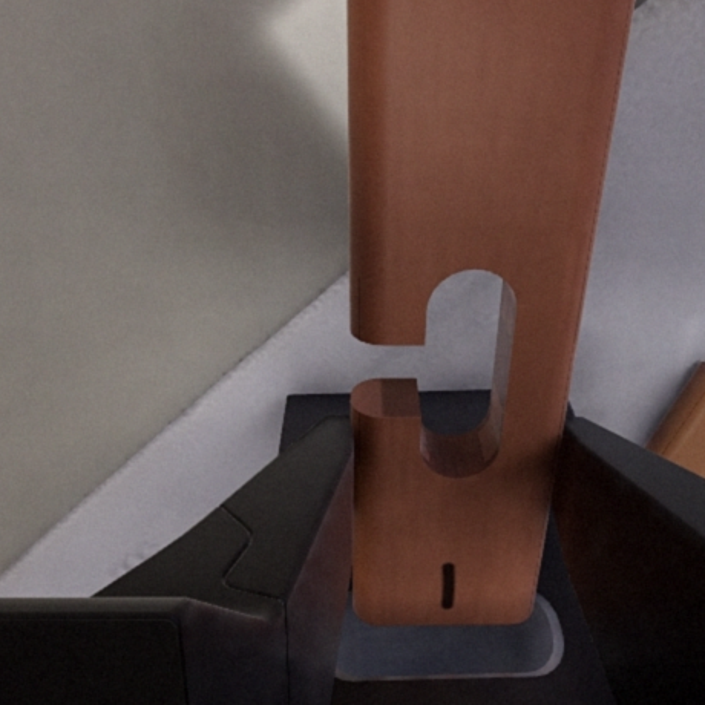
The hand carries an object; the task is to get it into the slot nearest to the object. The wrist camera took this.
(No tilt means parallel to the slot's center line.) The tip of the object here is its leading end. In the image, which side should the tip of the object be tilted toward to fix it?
Right

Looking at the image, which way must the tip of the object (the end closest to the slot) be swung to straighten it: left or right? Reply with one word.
right

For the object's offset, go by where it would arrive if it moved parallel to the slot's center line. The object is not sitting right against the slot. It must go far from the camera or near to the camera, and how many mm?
Near to the camera, by 5 mm.

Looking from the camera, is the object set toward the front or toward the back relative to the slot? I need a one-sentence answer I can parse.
It is set toward the back.

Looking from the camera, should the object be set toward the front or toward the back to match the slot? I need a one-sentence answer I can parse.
It should be set toward the front.
